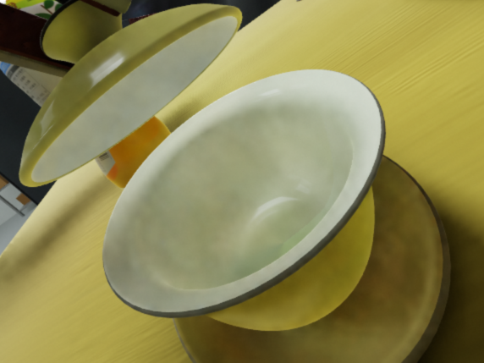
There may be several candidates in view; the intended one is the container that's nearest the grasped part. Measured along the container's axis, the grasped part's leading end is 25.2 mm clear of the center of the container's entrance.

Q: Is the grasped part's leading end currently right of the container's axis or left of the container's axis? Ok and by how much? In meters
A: left, 0.007 m
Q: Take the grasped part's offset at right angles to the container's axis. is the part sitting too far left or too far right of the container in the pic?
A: too far left
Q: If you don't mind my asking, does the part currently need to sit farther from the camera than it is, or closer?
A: closer
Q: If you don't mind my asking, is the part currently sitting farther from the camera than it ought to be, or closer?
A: farther
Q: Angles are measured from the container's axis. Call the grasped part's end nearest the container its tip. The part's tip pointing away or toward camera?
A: toward
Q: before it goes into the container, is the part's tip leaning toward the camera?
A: yes
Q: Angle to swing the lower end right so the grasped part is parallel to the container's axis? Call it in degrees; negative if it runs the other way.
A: -1
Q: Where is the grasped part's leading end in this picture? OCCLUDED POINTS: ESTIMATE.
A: (147, 104)
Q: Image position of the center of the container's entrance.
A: (215, 152)
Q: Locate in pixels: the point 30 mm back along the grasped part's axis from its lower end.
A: (85, 29)
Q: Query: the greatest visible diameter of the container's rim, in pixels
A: 309 px
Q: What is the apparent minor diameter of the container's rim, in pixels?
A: 169 px
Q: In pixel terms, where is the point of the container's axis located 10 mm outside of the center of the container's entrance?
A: (197, 130)
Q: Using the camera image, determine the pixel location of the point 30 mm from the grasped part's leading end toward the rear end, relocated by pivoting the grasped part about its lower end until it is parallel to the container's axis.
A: (77, 18)
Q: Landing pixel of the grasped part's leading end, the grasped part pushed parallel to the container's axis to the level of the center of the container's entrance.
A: (194, 161)
